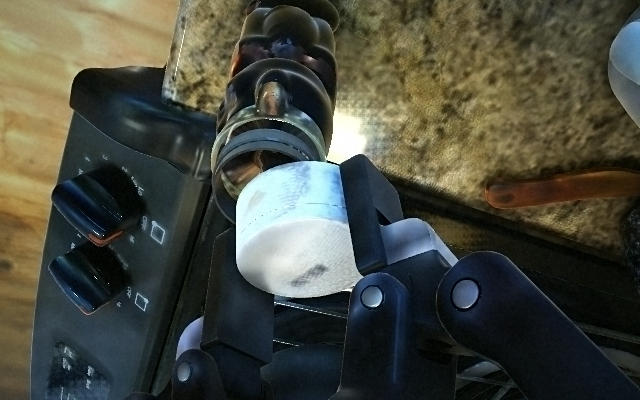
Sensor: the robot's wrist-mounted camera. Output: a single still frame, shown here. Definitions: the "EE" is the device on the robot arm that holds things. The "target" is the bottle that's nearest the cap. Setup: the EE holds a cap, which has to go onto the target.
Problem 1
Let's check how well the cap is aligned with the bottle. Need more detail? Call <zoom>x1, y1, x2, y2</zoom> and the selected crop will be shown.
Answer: <zoom>180, 90, 490, 400</zoom>
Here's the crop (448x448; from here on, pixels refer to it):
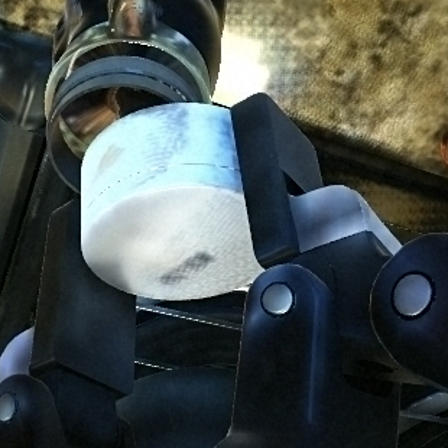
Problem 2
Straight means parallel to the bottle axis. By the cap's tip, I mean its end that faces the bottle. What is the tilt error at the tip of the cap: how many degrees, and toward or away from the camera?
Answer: 12° toward the camera
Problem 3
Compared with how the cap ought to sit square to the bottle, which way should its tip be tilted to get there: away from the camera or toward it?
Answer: Away from the camera
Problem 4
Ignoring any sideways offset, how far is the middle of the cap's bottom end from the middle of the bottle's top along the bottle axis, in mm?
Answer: 7.6 mm
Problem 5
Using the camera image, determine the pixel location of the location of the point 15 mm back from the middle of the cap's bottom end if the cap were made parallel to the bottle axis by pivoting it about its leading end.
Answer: [179, 220]
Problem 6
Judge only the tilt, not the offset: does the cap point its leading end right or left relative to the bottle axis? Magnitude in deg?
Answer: Left, 5°
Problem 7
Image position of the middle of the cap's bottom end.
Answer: [181, 172]
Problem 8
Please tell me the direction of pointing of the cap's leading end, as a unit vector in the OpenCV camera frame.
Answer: [-0.08, -0.75, 0.66]
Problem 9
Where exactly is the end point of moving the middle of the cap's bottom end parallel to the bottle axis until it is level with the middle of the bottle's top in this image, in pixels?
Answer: [181, 151]
